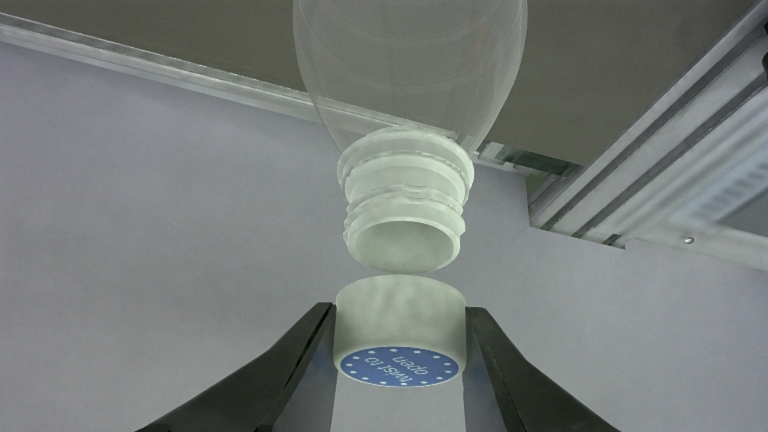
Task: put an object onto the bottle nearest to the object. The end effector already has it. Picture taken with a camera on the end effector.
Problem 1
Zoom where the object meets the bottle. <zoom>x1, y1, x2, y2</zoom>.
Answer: <zoom>290, 170, 520, 400</zoom>
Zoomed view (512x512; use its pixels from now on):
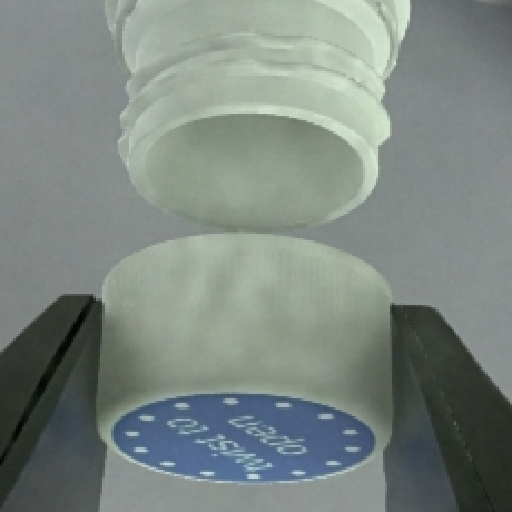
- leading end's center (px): (246, 298)
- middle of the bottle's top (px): (252, 175)
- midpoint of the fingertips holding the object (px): (246, 289)
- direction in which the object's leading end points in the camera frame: [0.04, -0.84, 0.54]
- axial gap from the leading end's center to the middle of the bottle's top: 6.2 mm
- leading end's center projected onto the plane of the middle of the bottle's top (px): (248, 245)
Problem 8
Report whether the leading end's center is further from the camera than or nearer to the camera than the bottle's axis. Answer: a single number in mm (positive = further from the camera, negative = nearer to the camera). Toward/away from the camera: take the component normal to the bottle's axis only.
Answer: 15.0
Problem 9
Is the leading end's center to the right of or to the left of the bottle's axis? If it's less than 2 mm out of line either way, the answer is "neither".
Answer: neither
